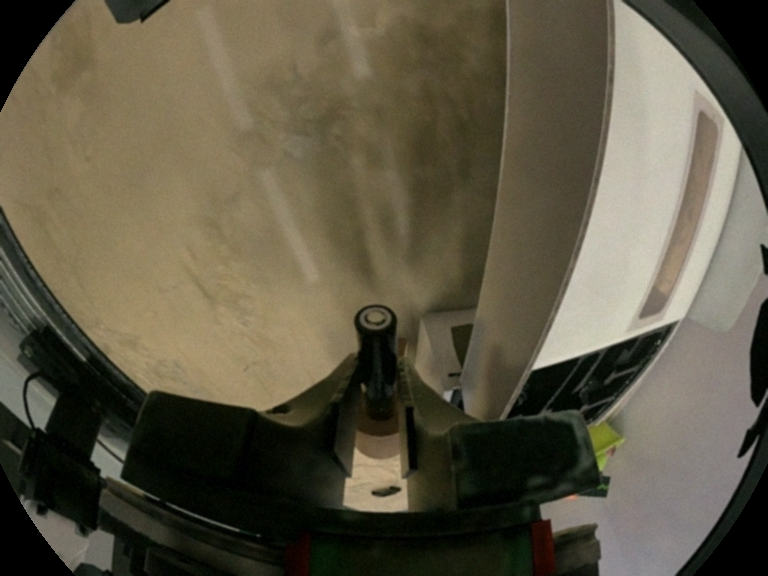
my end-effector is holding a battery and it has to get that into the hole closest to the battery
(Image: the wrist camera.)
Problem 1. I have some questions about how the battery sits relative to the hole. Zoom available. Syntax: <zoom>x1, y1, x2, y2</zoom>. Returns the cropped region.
<zoom>320, 300, 450, 430</zoom>
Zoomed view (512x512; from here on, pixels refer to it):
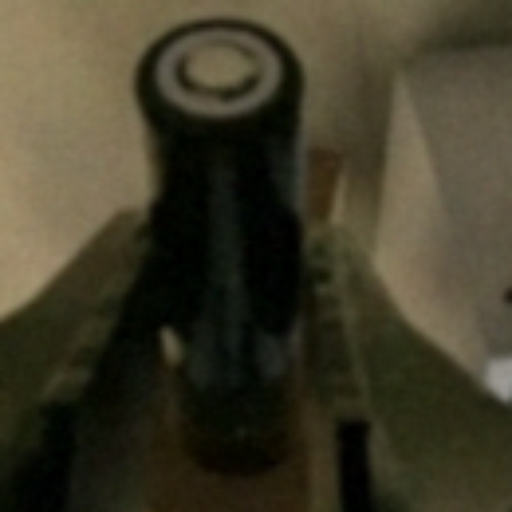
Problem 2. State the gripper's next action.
It's lined up and straight, so guide it straight in.
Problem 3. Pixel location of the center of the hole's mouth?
(237, 413)
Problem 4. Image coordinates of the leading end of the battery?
(235, 389)
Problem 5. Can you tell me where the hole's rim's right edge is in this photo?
(309, 412)
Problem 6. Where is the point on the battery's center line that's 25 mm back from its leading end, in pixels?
(230, 293)
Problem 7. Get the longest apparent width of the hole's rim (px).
142
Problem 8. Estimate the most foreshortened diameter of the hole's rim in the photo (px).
122
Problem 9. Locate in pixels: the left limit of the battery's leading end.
(172, 390)
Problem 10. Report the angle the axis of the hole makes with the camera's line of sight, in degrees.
30
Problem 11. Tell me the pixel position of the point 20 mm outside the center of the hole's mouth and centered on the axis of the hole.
(236, 343)
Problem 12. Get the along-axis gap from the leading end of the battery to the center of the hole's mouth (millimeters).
6
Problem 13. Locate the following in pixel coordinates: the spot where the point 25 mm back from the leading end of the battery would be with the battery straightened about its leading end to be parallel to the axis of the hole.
(233, 292)
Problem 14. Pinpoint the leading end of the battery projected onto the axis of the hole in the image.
(237, 393)
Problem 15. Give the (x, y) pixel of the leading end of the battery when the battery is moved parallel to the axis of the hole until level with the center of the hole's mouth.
(235, 410)
